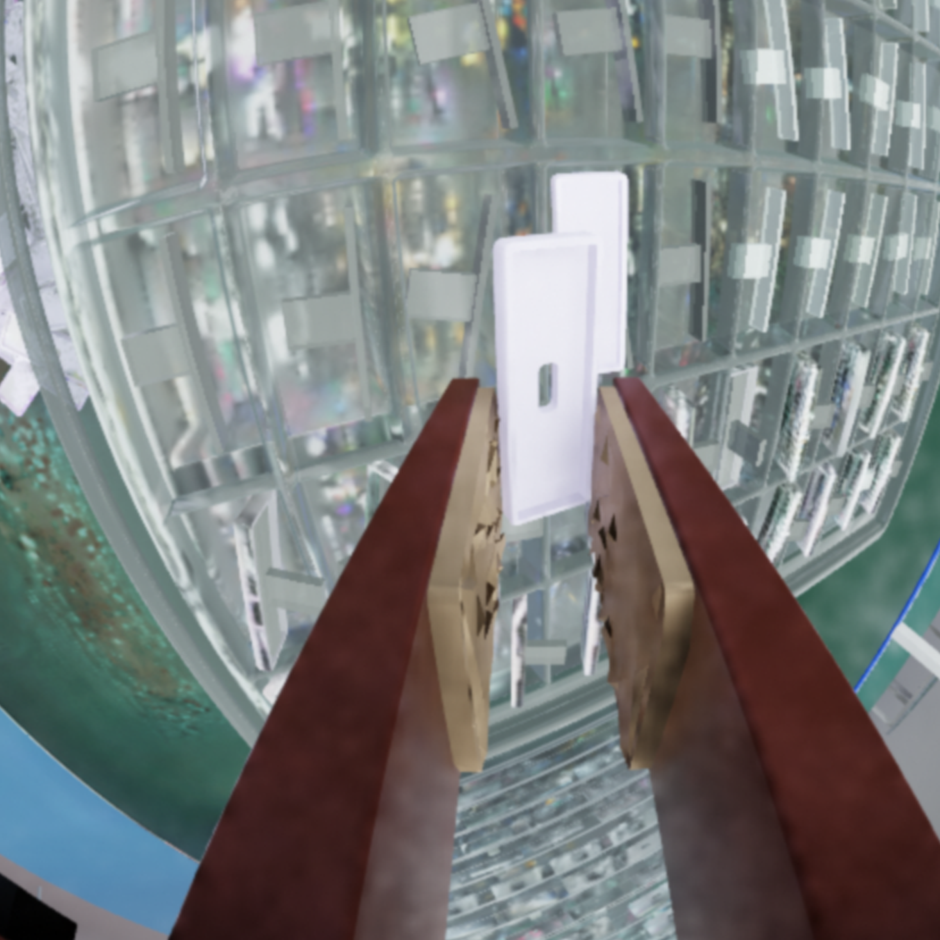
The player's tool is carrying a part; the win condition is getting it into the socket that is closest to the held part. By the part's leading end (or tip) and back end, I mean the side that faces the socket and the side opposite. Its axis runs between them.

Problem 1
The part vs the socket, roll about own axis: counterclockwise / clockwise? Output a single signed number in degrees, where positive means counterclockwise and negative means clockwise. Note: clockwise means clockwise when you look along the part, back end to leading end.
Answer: -1
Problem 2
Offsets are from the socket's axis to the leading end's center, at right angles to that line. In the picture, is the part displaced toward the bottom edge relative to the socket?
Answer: Yes
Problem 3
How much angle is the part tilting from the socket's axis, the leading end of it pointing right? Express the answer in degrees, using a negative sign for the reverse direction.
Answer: 0
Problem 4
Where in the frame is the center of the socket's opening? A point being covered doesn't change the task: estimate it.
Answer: [475, 303]
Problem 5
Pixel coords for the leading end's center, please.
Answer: [542, 383]
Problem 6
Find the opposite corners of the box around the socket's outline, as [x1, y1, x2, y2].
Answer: [394, 162, 540, 437]
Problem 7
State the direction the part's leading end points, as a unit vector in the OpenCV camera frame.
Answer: [-0.45, -0.44, 0.78]
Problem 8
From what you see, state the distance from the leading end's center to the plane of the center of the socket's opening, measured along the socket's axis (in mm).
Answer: 22.1
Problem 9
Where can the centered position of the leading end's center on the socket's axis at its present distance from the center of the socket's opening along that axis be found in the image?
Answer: [543, 351]
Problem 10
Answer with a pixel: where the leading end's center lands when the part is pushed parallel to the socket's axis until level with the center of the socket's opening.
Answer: [476, 328]
